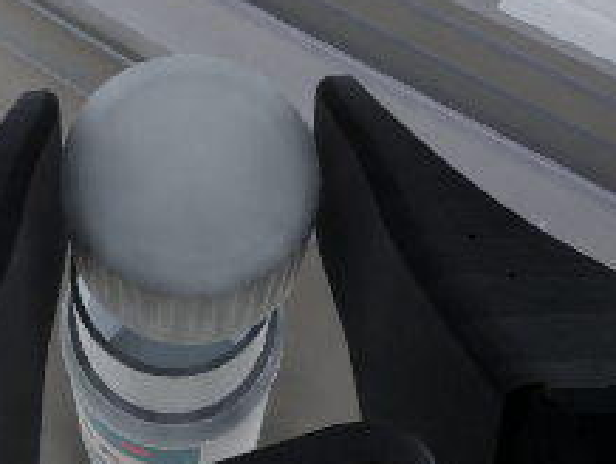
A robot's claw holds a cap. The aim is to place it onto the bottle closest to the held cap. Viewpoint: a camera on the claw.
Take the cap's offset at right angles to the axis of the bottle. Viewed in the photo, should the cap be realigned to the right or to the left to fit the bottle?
Left
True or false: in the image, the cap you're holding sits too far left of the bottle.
False
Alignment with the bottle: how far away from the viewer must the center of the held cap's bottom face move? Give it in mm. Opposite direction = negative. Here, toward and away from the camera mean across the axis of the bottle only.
-5.7
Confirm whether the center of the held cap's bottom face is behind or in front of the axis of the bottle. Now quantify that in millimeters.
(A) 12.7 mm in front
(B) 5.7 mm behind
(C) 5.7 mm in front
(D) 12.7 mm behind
B
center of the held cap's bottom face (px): (187, 219)
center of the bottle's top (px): (173, 263)
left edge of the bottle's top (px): (69, 257)
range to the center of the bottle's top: 13.7 cm
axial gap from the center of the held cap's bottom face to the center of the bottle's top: 2.4 mm
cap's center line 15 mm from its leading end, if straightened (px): (189, 169)
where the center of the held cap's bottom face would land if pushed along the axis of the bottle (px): (187, 226)
